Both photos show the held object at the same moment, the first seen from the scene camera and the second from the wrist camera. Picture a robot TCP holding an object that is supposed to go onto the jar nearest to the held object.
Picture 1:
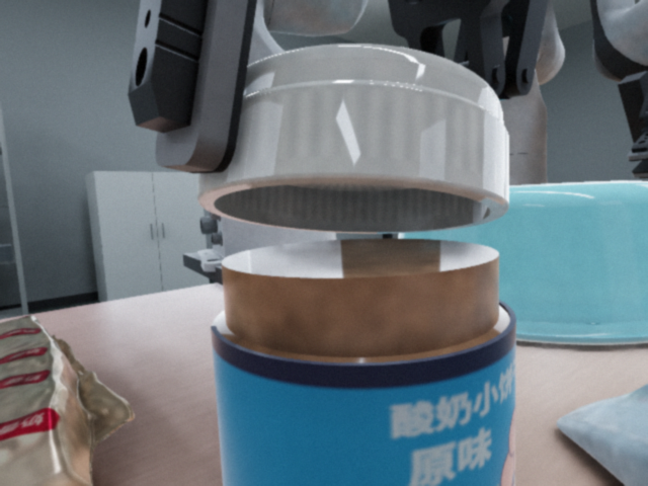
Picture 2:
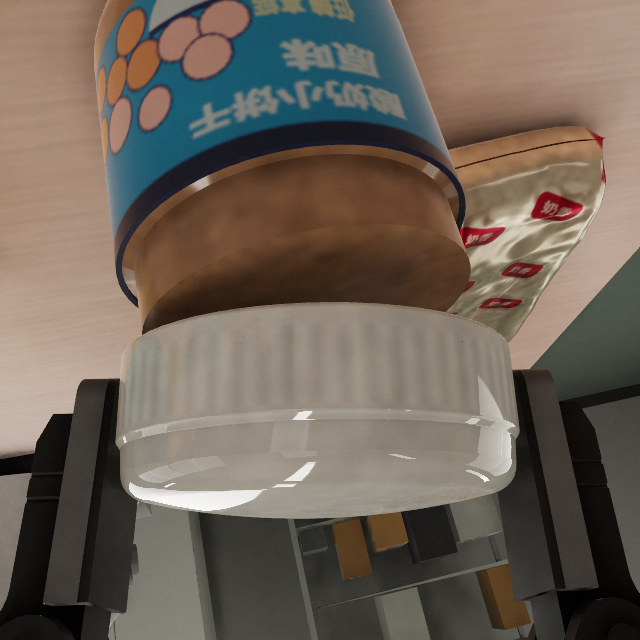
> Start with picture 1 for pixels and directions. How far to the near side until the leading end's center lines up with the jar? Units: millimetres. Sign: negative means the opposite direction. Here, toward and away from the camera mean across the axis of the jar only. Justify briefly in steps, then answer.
Picture 1: leading end at (348, 215), jar at (356, 251)
Picture 2: leading end at (316, 364), jar at (310, 317)
Let g be the gap along the axis, d the offset away from picture 1's camera, and s the offset to the right in picture 1
s ≈ -1.4 mm
In picture 1 it looks 8.7 mm out along the axis: 0.99 g + 0.13 d = 8.7
In picture 2 it looks -1.0 mm across the axis (right is positive): -0.76 d - 0.65 s = -1.0
Solving: g = 8.5 mm, d = 2.5 mm
Final answer: 2.5
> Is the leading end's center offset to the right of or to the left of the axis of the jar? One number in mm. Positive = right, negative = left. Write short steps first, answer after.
Leading end at (348, 215), jar at (356, 251)
Gap along the axis ≈ 8.5 mm
Pushed straight on, it lands at (350, 250)
Its miss has a component of 5.9 px left
Scale that way ≈ 4.17 px/mm
Offset = 5.9 / 4.17 = 1.4 mm
Final answer: -1.4
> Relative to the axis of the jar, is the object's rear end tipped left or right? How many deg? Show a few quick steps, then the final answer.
Leading end at (348, 215)
20 mm back along its center line: (351, 135)
If it were straight, that would be at (345, 131)
The difference has a component of 5.8 px right
At about 4.16 px/mm, that's 5.8 / 4.16 = 1.4 mm
Its rear end leans asin(1.4 / 20) = 4° that way, so its leading end points left
Final answer: right, 4 degrees
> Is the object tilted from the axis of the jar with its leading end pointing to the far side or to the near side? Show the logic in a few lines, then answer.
Leading end at (348, 215)
20 mm back along its center line: (351, 135)
If it were straight, that would be at (345, 131)
The difference has a component of 2.9 px to the far side
At about 0.71 px/mm, that's 2.9 / 0.71 = 4.1 mm
Its rear end leans asin(4.1 / 20) = 12° that way, so its leading end points to the near side
Final answer: near side
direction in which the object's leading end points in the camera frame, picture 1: [-0.04, 0.99, -0.09]
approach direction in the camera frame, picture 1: [0.04, 0.99, 0.11]
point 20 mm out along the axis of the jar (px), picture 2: (334, 418)
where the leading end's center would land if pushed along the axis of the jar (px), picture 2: (306, 324)
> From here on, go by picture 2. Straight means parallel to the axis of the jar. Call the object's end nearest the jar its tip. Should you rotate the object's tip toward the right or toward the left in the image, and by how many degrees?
Toward the left, 12°
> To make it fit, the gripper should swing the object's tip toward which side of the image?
Left
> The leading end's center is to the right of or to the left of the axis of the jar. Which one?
left
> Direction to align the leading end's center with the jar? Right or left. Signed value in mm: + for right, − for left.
1.0
